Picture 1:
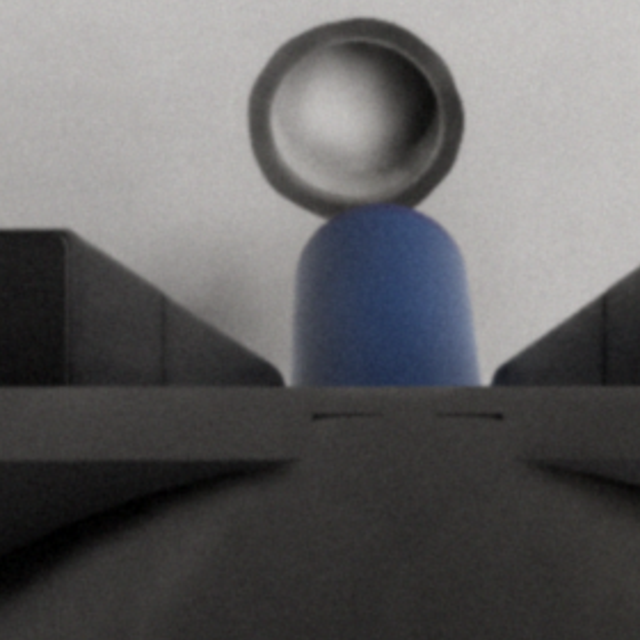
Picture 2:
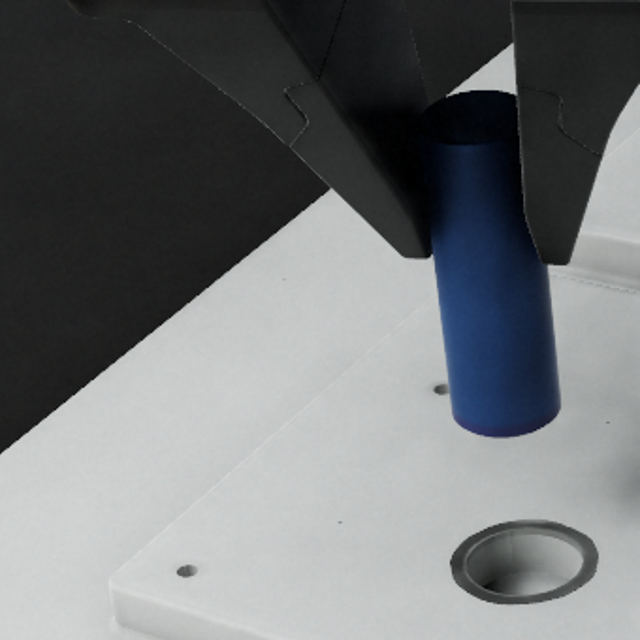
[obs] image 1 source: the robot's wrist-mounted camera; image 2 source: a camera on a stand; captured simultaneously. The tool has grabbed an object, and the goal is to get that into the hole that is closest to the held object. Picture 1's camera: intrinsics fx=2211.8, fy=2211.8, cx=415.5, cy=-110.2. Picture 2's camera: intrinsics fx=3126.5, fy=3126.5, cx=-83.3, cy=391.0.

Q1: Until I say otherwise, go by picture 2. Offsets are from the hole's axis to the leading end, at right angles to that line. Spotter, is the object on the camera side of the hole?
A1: No
